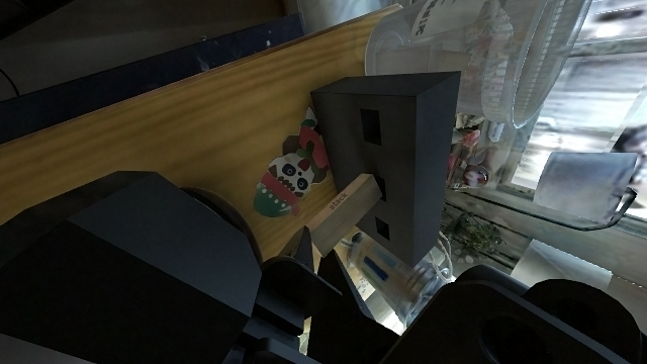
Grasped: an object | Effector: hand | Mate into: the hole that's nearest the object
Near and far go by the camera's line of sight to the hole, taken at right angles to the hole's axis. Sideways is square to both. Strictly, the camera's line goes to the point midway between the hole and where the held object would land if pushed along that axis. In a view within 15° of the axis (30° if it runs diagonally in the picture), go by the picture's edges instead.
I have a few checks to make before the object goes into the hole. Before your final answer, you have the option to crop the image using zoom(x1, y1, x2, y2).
zoom(280, 120, 430, 270)
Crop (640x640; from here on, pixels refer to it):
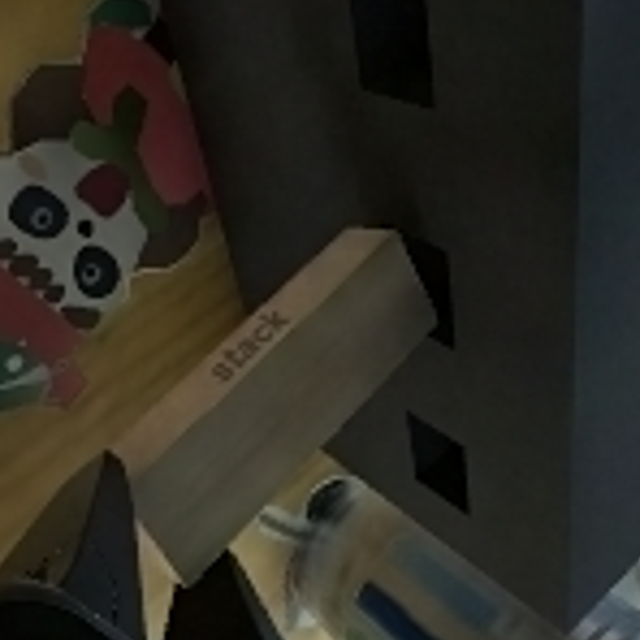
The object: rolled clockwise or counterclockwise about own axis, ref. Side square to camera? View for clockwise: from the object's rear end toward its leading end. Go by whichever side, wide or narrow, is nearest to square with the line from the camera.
Clockwise
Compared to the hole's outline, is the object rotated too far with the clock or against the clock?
against
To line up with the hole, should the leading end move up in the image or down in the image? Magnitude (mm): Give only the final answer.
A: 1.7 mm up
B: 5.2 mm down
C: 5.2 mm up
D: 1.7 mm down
B
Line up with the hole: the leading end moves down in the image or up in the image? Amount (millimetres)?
Down, 5.2 mm
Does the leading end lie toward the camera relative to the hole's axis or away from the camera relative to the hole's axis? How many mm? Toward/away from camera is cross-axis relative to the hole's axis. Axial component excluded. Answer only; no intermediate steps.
Toward, 6.4 mm
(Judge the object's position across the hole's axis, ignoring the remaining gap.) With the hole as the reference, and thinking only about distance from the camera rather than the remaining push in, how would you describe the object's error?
Closer to the camera than the target
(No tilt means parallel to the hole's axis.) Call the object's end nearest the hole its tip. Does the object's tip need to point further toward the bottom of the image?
Yes
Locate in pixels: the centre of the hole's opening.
[418, 286]
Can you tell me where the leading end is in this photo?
[393, 273]
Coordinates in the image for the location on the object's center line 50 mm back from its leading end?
[230, 434]
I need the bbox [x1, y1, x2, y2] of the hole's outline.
[379, 221, 455, 351]
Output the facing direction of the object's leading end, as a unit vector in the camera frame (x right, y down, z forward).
[0.70, -0.59, 0.40]
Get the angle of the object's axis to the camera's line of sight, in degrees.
57.0 degrees
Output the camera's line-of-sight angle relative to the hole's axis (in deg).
57.1 degrees
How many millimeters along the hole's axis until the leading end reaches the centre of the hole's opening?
6.9 mm
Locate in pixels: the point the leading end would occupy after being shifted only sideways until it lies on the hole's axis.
[396, 303]
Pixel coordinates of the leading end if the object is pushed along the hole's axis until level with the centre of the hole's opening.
[416, 257]
